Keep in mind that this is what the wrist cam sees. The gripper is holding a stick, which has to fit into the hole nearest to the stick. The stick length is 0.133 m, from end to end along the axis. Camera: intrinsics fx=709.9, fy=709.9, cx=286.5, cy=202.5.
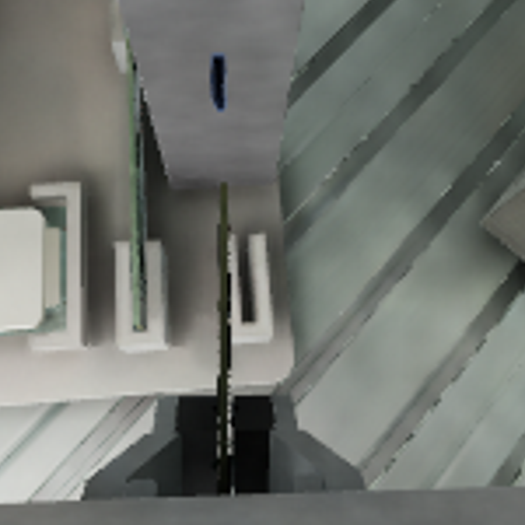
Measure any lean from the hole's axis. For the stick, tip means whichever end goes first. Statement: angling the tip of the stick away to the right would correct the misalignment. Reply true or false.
false
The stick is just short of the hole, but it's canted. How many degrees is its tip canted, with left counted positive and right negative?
-4.0°
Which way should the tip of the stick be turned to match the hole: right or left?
Left
